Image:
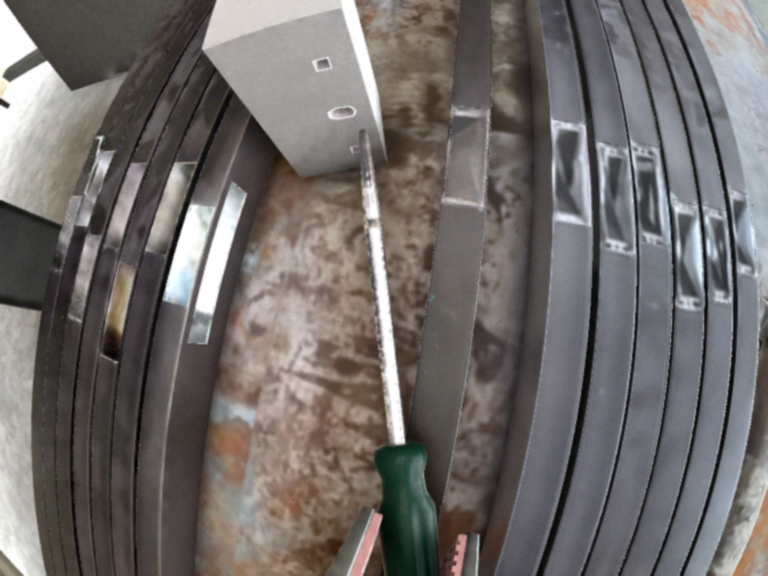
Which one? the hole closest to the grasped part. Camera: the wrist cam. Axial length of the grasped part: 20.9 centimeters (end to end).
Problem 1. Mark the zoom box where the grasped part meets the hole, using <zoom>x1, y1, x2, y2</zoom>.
<zoom>330, 70, 430, 170</zoom>
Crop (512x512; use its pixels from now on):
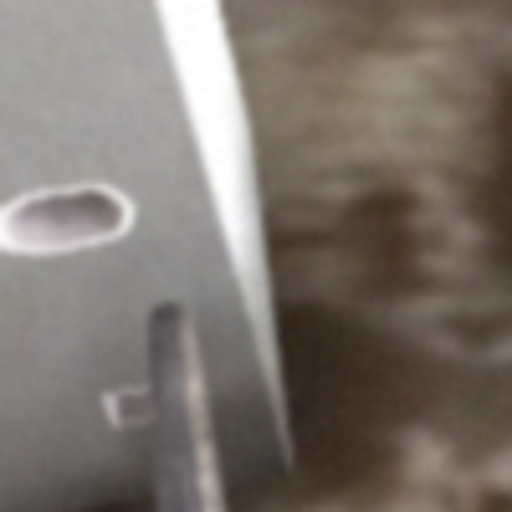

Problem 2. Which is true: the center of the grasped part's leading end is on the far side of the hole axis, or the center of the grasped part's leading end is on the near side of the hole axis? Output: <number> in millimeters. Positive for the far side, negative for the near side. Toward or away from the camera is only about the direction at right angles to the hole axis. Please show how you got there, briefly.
Leading end at [168, 305], hole at [62, 220]
Gap along the axis ≈ 8.5 mm
Pushed straight in, it lands at [161, 227]
Its miss has a component of 15.5 px to the far side
Scale that way ≈ 7.05 px/mm
Offset = 15.5 / 7.05 = 2.2 mm
Answer: 2.2

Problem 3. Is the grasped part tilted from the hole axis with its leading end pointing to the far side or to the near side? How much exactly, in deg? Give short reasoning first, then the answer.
If it were straight, the grasped part would be seen about 54° from end-on
It's seen about 53° from end-on
Its tail end leans 54 - 53 = 1° to the near side, so its leading end points to the far side
Answer: far side, 1°

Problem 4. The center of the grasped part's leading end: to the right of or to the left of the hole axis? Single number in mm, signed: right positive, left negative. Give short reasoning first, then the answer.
Leading end at [168, 305], hole at [62, 220]
Gap along the axis ≈ 8.5 mm
Pushed straight in, it lands at [161, 227]
Its miss has a component of 98.1 px right
Scale that way ≈ 11.8 px/mm
Offset = 98.1 / 11.8 = 8.3 mm
Answer: 8.3

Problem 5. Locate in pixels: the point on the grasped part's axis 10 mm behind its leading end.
[179, 400]

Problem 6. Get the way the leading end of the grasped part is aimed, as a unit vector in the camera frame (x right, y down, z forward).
[-0.11, -0.97, 0.22]

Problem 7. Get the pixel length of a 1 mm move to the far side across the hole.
7.1

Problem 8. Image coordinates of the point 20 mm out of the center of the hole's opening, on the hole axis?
[74, 412]

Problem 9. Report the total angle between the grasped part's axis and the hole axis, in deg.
2°
